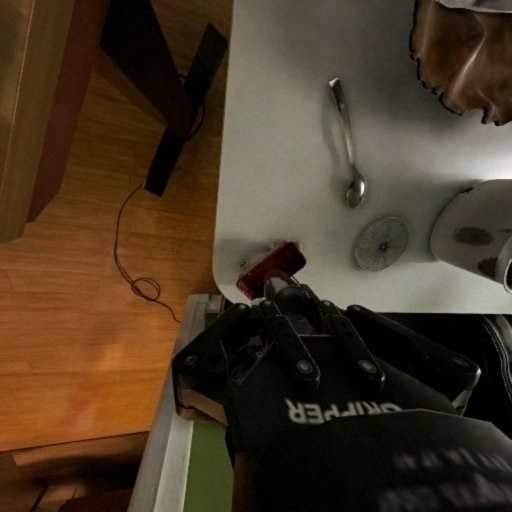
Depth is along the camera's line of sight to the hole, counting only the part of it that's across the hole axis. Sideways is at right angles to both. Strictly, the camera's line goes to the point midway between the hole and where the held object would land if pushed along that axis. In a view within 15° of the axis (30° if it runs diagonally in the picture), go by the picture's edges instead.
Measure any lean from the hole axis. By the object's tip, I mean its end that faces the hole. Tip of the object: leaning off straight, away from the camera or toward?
Away
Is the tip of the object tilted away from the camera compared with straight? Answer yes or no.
yes
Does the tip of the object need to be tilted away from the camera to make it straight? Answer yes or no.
no
